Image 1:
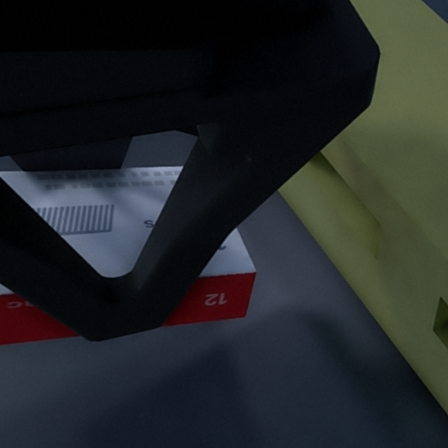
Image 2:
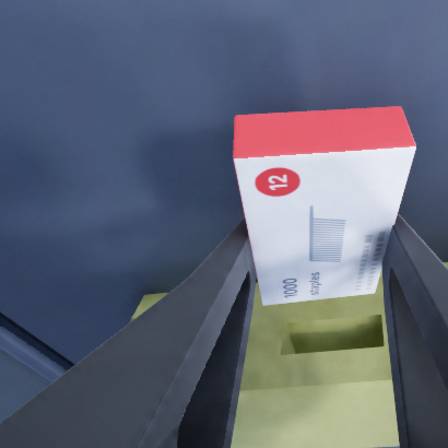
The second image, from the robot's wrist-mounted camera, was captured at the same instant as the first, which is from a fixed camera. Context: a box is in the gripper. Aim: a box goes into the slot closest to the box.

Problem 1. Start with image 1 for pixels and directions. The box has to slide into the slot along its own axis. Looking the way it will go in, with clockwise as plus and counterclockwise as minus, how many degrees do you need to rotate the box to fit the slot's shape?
+8°
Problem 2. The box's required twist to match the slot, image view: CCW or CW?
CW
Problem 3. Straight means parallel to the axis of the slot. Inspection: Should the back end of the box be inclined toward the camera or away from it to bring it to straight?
The back end should be inclined 8° away from the camera.
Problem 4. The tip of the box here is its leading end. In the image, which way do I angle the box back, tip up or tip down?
Tip up
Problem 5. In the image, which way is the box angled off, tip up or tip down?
Tip down
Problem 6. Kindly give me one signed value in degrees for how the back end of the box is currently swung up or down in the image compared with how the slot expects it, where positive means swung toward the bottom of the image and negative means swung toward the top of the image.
-21°
